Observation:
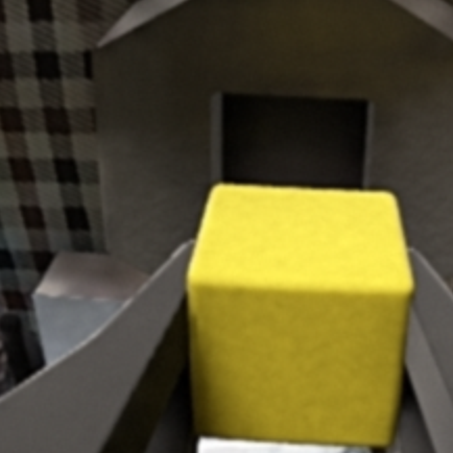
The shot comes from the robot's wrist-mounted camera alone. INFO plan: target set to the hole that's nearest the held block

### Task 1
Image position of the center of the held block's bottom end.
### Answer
[300, 265]
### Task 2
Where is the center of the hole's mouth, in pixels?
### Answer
[290, 169]
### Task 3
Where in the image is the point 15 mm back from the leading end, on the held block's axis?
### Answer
[297, 319]
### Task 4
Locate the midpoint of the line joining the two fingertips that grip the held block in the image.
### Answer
[300, 277]
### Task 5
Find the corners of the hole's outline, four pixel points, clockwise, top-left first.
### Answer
[210, 92], [375, 99], [364, 240], [212, 232]
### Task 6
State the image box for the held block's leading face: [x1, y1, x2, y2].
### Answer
[212, 180, 396, 339]
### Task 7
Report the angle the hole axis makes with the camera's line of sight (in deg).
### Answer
27
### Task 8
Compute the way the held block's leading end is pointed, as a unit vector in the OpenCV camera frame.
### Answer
[0.01, -0.28, 0.96]
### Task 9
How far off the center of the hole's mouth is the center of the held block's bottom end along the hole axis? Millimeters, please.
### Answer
32.7 mm
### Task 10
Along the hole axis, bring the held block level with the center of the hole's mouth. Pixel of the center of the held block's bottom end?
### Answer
[306, 171]
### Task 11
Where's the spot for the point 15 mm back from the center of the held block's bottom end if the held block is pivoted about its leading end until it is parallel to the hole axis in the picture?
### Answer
[297, 324]
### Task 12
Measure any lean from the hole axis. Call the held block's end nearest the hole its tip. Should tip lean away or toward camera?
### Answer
toward
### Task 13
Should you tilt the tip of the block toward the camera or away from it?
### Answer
toward
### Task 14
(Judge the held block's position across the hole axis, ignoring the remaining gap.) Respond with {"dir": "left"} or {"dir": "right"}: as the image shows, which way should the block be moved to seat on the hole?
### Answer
{"dir": "left"}
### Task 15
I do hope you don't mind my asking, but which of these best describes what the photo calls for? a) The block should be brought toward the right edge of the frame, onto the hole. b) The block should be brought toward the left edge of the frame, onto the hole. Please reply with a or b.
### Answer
b
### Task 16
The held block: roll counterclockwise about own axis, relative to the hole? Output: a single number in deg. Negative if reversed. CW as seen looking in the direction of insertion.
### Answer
0
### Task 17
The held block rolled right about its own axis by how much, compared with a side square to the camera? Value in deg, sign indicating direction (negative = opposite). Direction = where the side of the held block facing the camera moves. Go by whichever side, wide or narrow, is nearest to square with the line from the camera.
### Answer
-1
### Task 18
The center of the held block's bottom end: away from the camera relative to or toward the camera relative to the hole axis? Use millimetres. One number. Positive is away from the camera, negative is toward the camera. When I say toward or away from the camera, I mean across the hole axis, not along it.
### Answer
0.0
